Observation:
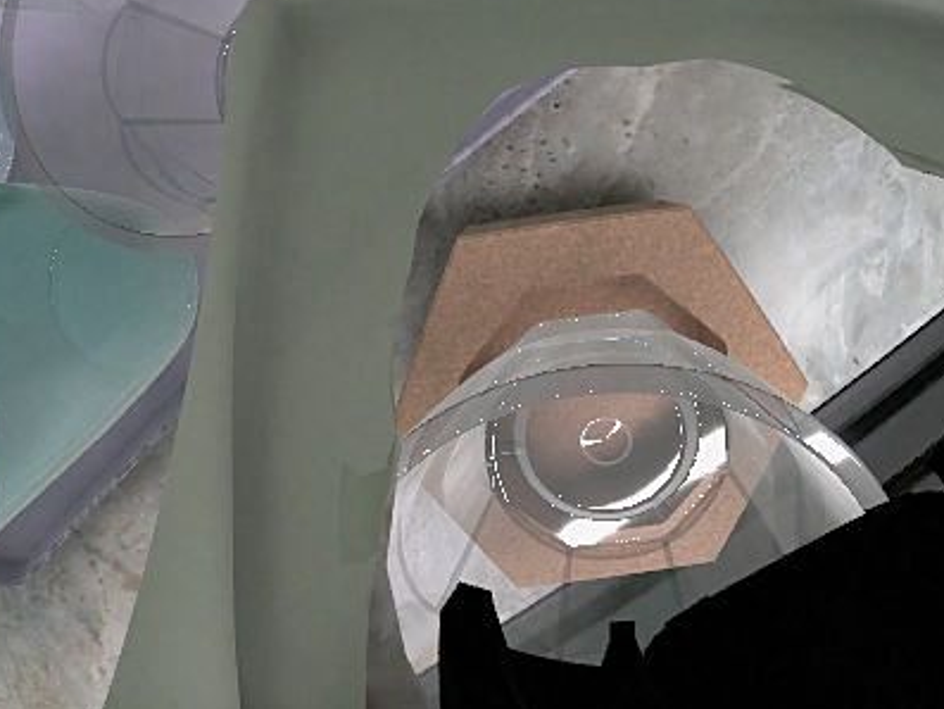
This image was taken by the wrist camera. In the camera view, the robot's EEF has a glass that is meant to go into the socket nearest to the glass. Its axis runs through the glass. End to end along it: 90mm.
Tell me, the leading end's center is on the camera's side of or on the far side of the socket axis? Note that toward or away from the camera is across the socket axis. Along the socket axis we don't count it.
Far side
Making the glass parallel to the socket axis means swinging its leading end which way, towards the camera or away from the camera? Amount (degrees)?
2 deg towards
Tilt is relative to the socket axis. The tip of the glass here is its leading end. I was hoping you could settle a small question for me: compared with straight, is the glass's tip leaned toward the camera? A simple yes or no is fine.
No
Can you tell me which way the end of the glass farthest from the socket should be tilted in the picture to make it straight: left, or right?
Right
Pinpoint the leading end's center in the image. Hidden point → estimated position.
(605, 436)
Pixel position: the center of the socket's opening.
(600, 413)
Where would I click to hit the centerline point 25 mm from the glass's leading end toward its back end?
(608, 476)
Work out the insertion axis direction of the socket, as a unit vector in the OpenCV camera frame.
[0.03, -0.33, 0.94]
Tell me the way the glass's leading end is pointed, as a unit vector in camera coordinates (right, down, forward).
[0.11, -0.32, 0.94]
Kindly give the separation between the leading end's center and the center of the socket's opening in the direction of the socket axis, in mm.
6
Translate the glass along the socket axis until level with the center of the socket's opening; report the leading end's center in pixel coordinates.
(603, 427)
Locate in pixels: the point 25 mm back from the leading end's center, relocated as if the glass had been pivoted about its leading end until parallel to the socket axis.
(618, 477)
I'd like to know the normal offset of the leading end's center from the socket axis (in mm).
4
